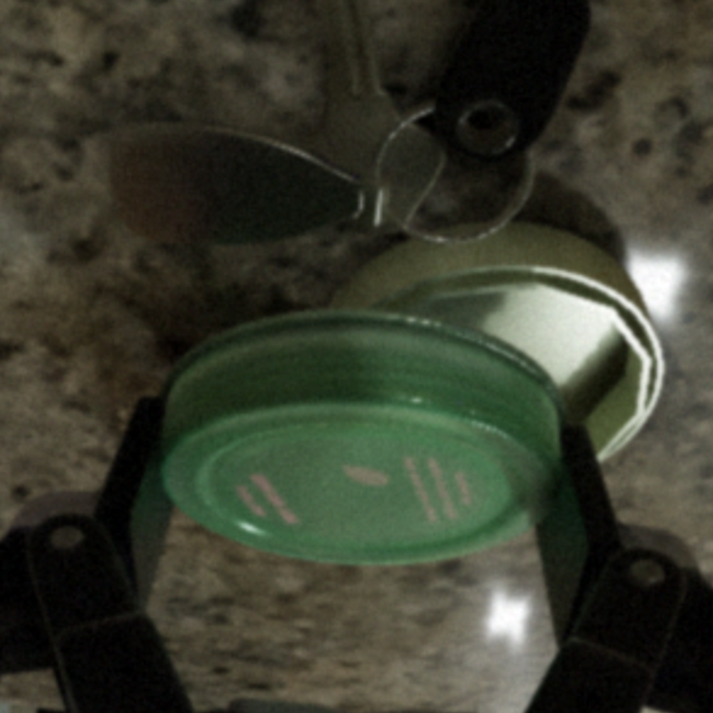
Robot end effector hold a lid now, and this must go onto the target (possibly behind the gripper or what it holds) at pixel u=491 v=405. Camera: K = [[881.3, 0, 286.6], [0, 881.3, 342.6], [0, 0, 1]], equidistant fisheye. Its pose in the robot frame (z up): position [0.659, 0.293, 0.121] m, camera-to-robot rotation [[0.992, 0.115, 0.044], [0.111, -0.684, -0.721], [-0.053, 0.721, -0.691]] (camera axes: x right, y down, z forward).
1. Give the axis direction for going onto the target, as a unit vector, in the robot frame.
[0.00, 0.00, -1.00]
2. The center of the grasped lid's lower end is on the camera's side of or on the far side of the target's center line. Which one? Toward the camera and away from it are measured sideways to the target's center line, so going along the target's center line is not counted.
Camera's side
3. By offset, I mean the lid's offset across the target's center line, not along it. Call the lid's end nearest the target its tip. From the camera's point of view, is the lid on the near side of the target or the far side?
The near side.
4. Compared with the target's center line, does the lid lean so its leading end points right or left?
Right
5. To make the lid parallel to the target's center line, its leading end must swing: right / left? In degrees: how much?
3 degrees left
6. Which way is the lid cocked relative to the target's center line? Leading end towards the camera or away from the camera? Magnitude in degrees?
10 degrees towards
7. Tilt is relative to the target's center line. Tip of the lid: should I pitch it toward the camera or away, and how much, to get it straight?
Away, 10°
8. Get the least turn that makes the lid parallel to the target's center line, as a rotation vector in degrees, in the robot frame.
[-11, 1, 0]
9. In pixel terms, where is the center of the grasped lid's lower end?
(361, 425)
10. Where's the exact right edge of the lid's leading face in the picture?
(565, 421)
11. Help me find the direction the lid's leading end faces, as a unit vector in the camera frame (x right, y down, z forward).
[0.08, -0.83, 0.55]
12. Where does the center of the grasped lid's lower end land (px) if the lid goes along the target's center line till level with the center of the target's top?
(361, 389)
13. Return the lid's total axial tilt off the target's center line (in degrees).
11
